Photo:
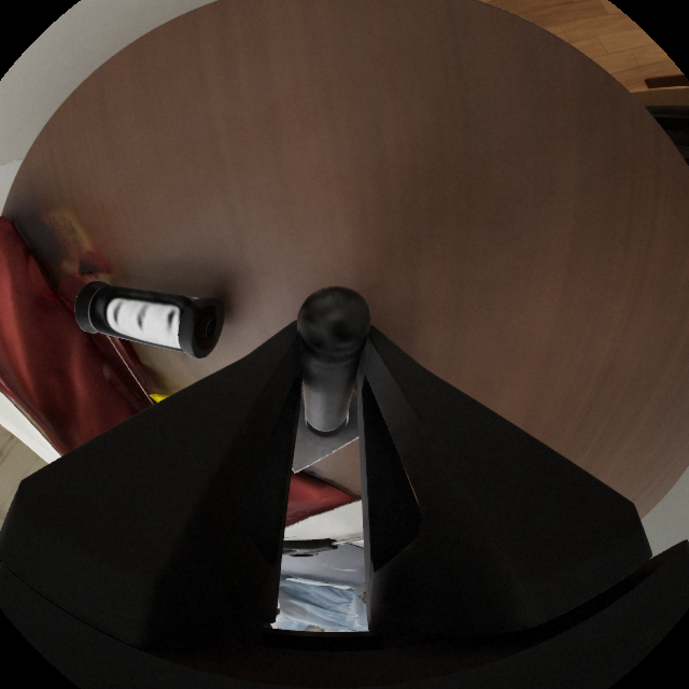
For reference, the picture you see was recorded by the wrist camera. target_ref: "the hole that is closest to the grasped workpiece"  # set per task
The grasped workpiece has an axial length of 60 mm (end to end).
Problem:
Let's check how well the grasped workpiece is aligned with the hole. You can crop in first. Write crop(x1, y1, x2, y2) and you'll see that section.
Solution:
crop(250, 320, 410, 480)
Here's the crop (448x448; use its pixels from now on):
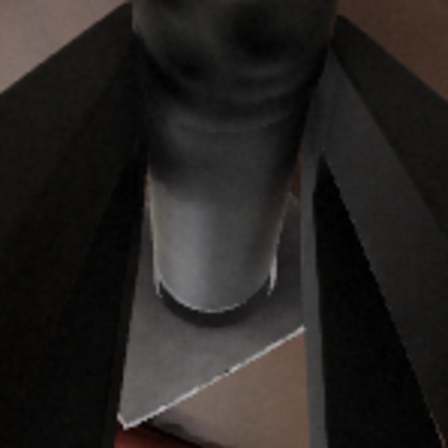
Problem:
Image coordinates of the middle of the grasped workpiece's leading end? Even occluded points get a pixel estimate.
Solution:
(211, 267)
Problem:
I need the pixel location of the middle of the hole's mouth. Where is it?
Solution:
(215, 269)
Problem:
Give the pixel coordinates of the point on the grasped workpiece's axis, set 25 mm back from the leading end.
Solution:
(217, 179)
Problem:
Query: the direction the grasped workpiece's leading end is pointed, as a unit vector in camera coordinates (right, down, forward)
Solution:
[-0.08, 0.61, 0.79]
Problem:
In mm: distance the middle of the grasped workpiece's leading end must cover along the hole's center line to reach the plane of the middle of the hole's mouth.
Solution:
Can't tell exactly from nearly end-on: about 0 to 7 mm. A look from the side would help.
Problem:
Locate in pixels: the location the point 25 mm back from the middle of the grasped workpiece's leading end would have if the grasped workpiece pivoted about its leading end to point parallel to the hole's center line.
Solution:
(211, 233)
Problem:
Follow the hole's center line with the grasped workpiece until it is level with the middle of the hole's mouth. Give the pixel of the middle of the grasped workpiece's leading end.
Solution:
(211, 269)
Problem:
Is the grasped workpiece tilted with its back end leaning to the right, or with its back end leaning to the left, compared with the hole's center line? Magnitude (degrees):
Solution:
1 degree right
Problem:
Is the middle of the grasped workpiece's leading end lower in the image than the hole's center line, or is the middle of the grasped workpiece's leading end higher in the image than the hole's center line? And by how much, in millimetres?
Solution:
0.1 mm lower
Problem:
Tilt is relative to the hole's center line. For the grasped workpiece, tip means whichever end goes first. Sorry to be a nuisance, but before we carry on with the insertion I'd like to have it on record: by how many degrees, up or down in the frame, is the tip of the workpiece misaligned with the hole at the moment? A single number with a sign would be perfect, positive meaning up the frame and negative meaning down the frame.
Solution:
-15°
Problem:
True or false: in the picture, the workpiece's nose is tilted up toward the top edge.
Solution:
False
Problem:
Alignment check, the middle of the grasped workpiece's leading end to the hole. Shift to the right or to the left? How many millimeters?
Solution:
0.5 mm right
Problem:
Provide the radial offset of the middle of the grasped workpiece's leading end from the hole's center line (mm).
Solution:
0.5
